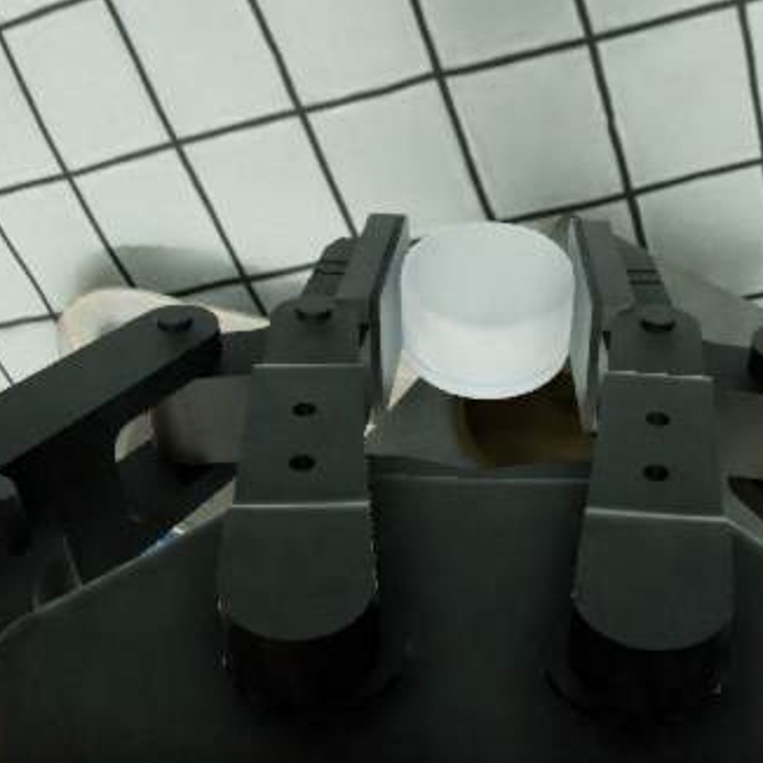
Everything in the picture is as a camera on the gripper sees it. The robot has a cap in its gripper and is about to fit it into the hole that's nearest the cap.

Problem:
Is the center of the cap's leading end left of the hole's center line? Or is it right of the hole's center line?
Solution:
left
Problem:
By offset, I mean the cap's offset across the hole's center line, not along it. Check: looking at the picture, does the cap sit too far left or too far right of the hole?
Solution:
Too far left
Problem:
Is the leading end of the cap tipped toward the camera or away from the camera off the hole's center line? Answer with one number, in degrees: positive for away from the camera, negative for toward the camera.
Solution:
5
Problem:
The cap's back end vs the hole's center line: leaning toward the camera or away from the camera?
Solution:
toward
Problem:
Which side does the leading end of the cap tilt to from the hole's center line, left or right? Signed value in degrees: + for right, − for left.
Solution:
14
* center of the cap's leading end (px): (486,339)
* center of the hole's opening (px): (546,423)
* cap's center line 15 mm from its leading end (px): (487,276)
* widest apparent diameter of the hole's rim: 169 px
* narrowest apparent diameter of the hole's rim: 117 px
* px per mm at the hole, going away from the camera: 3.6
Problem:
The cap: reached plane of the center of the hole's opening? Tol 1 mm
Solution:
no
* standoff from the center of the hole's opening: 0.015 m
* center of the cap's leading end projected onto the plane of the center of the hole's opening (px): (465,392)
